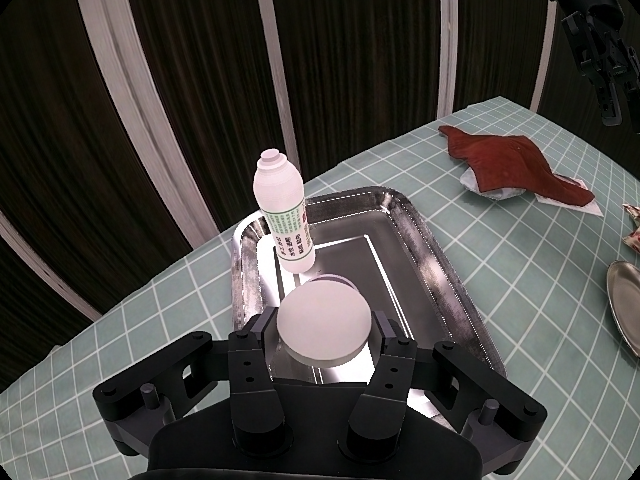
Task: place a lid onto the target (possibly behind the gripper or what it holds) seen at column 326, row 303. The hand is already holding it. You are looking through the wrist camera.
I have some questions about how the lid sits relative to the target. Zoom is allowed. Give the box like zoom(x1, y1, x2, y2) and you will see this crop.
zoom(220, 210, 430, 420)
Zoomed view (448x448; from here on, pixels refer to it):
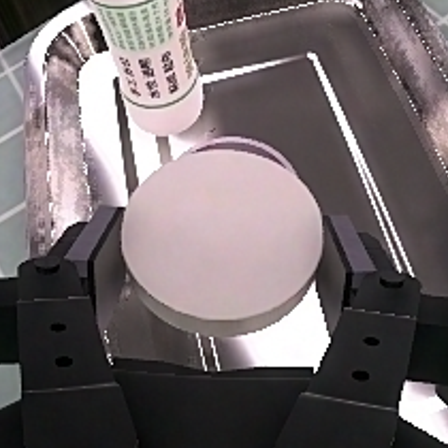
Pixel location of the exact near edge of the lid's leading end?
[240, 336]
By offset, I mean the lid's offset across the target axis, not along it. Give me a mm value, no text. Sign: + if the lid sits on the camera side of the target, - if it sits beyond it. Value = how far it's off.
20
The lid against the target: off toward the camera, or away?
toward the camera
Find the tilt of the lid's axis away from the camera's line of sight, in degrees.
30.5 degrees
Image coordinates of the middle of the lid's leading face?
[221, 248]
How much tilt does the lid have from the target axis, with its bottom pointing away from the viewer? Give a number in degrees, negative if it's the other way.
-6.7
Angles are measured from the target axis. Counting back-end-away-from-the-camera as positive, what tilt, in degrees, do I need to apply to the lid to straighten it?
-6.7 degrees
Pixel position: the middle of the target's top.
[227, 198]
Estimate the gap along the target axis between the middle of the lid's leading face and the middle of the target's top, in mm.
9 mm
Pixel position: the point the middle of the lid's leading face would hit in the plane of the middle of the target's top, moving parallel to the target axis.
[224, 261]
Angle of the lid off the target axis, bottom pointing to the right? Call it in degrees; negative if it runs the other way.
-7.1
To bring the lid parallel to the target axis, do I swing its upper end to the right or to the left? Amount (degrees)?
left, 7.1 degrees
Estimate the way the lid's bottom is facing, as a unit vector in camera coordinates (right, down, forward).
[0.00, 0.75, 0.66]
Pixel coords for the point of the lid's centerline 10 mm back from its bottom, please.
[222, 229]
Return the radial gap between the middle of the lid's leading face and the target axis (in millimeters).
20 mm
